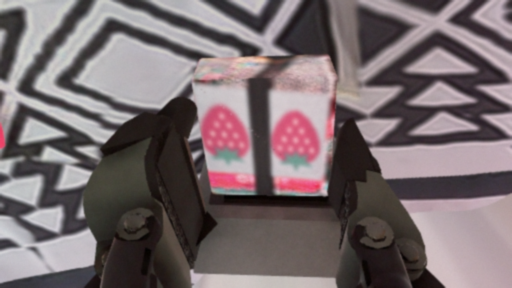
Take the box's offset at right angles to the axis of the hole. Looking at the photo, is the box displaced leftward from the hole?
Yes
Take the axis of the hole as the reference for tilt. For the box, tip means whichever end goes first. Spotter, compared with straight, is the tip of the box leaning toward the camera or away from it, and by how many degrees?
Away from the camera, 8°
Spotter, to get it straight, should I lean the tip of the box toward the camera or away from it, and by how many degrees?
Toward the camera, 8°
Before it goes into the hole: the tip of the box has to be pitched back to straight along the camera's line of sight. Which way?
Toward the lens
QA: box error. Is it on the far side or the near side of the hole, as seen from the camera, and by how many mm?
Near side, 2 mm
